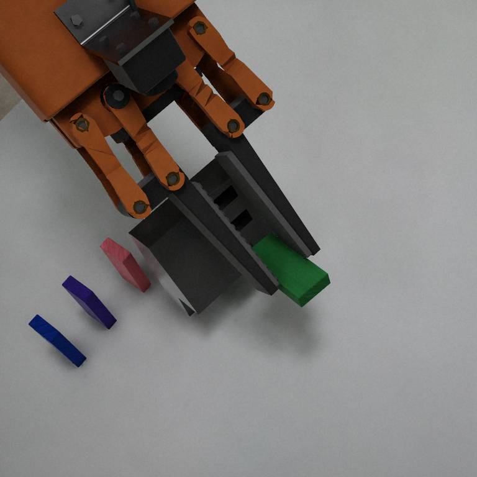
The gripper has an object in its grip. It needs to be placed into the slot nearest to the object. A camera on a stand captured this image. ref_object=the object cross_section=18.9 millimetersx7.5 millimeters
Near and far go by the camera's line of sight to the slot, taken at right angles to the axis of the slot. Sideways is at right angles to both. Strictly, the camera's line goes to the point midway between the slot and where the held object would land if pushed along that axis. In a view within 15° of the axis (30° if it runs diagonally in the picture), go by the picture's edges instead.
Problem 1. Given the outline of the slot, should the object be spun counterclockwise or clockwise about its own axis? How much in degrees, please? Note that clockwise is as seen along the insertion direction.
Counterclockwise, 5°

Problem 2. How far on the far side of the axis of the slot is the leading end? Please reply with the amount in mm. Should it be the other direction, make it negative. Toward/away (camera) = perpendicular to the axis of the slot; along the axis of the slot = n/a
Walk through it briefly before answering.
Leading end at [258, 247], slot at [236, 225]
Gap along the axis ≈ 26.6 mm
Pushed straight in, it lands at [231, 230]
Its miss has a component of 2.1 px towards the camera
Scale that way ≈ 1.48 px/mm
Offset = 2.1 / 1.48 = 1.4 mm
Answer: -1.4

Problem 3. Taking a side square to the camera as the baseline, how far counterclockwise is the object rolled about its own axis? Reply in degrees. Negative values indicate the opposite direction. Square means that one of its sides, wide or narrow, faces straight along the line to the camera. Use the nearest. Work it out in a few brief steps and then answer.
Across its leading end, its midline runs from [244, 259] to [272, 236]
Square to the camera, that would run from [247, 262] to [270, 232]
So it's rolled about 21° clockwise
Answer: -21

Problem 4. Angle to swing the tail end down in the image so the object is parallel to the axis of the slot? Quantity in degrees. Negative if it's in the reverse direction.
-5

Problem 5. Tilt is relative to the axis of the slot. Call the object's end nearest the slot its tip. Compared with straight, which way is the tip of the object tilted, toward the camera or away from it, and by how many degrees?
Toward the camera, 10°

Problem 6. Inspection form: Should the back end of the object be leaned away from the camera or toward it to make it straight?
The back end should be leaned 10° toward the camera.

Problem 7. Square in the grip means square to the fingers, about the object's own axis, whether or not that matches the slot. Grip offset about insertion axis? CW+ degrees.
+6°

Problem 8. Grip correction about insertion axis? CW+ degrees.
-6°

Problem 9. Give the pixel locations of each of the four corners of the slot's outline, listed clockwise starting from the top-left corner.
[219, 232], [246, 208], [252, 219], [226, 243]

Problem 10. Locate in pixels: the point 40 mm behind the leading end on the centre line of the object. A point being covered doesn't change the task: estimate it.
[311, 288]

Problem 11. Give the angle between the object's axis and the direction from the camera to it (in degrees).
51°

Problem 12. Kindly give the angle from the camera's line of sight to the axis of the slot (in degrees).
38°

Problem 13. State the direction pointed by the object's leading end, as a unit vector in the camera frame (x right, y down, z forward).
[-0.60, -0.47, 0.65]

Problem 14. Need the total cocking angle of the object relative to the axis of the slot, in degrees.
11°
